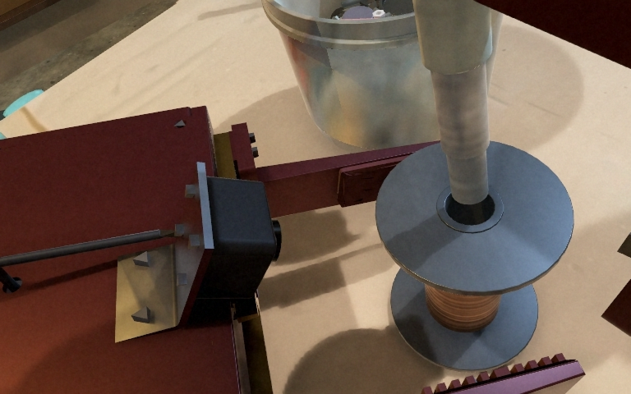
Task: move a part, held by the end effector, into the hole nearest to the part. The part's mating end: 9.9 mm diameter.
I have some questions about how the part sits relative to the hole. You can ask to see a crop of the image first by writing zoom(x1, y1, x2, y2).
zoom(410, 110, 560, 260)
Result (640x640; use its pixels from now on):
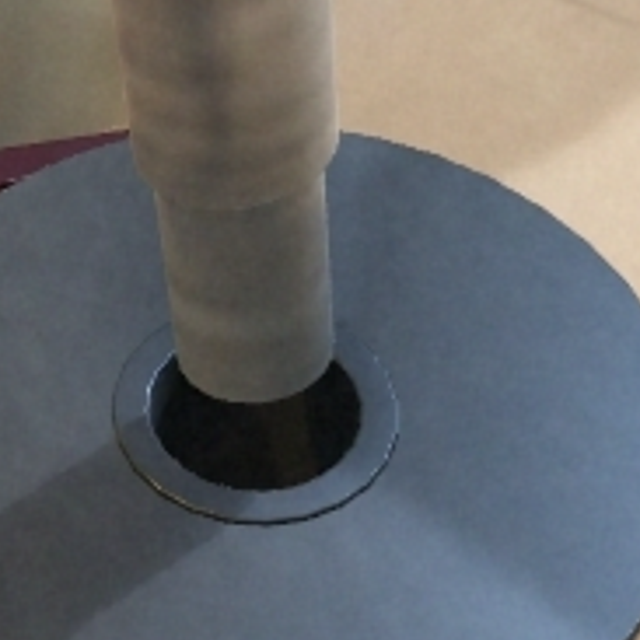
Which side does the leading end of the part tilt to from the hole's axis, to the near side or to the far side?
near side
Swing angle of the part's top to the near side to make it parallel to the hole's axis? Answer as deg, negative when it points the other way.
5.5
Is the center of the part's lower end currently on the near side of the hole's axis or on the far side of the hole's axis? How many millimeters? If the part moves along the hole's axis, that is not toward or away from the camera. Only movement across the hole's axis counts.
near side, 0.1 mm
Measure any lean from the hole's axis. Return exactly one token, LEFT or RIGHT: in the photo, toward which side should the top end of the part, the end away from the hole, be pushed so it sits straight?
RIGHT
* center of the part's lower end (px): [255, 358]
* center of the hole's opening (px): [253, 407]
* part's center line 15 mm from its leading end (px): [239, 191]
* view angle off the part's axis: 43.7°
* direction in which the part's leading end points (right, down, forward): [0.28, 0.68, 0.67]
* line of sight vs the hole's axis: 36.5°
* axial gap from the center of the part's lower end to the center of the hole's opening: 5.6 mm
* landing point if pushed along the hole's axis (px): [251, 407]
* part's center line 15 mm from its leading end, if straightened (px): [267, 208]
